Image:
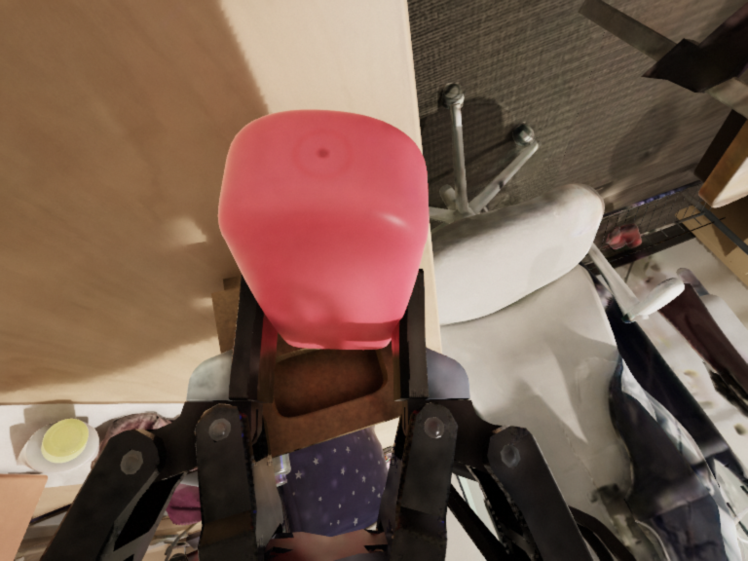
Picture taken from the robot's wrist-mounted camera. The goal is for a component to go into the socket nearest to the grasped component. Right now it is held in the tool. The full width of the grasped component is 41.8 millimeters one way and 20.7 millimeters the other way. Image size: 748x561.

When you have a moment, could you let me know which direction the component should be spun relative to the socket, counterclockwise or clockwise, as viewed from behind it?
Counterclockwise

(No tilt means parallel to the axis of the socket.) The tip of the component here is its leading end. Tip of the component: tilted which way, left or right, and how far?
3° to the right

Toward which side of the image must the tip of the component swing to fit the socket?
Left

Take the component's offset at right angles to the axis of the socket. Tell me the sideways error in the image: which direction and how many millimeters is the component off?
Right, 3.3 mm

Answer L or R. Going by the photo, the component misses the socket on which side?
R

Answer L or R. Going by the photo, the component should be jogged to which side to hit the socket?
L

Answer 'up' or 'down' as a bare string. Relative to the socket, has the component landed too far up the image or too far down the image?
up
